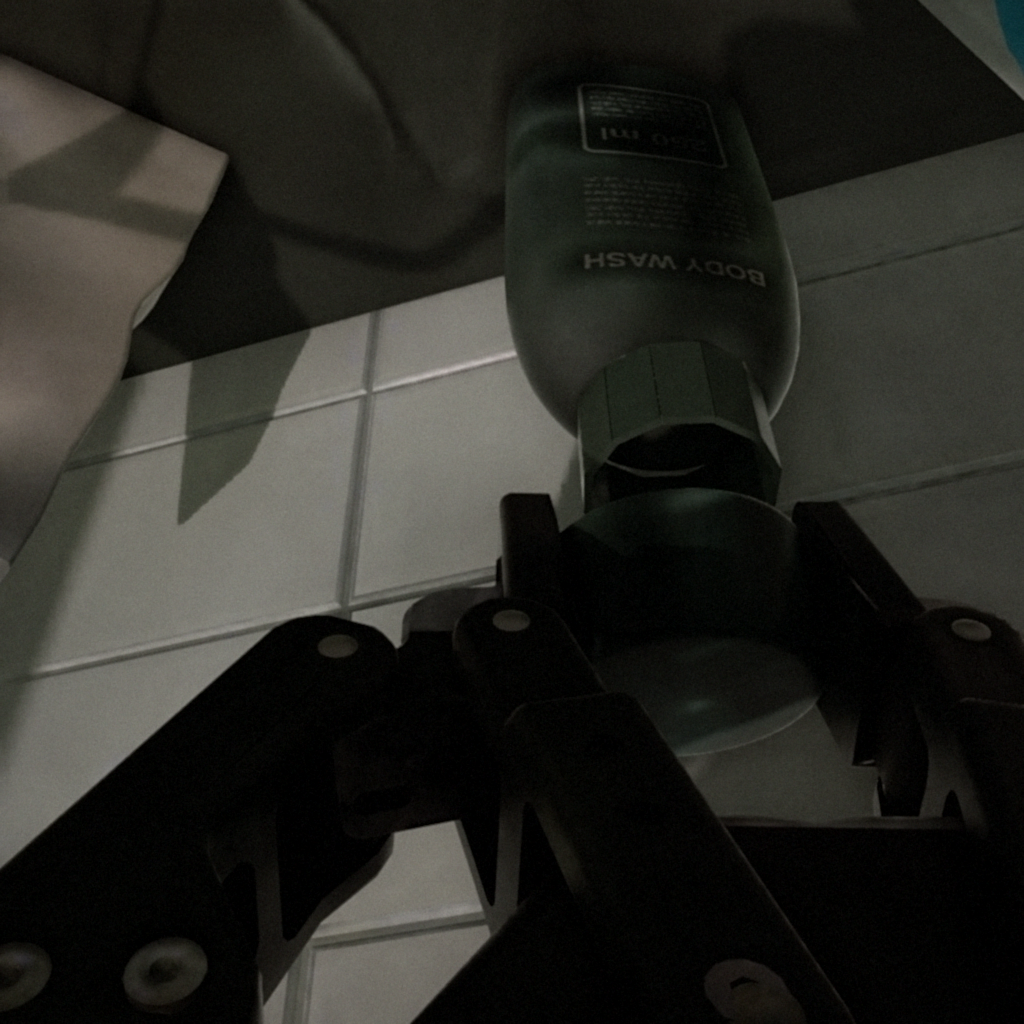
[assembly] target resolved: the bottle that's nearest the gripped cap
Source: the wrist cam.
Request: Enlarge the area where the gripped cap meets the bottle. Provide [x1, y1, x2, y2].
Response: [330, 220, 930, 820]
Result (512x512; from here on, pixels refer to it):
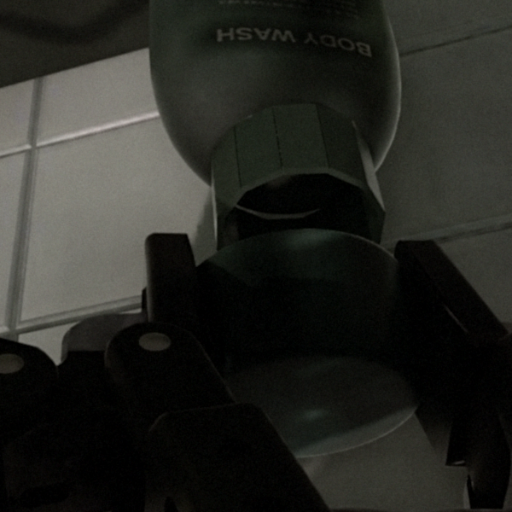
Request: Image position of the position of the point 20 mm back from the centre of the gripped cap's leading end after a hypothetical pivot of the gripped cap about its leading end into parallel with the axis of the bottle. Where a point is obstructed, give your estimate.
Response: (307, 382)
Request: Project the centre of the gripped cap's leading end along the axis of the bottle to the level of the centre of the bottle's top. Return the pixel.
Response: (277, 198)
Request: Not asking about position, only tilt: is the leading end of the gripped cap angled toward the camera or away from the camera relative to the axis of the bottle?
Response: Toward
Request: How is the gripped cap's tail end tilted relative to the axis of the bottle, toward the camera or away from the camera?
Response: Away
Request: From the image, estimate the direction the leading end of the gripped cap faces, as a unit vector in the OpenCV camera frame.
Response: [-0.02, -0.78, 0.62]
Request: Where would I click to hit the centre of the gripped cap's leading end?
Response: (292, 289)
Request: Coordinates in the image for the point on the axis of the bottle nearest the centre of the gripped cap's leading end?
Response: (315, 322)
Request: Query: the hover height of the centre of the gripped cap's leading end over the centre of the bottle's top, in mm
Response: 23.3 mm
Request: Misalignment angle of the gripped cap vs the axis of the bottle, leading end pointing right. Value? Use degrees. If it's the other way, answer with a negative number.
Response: 1.5
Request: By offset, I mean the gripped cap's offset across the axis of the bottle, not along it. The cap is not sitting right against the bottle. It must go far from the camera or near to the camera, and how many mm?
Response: Far from the camera, by 9.7 mm.
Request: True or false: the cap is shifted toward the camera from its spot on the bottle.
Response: True
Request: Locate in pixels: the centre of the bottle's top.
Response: (299, 231)
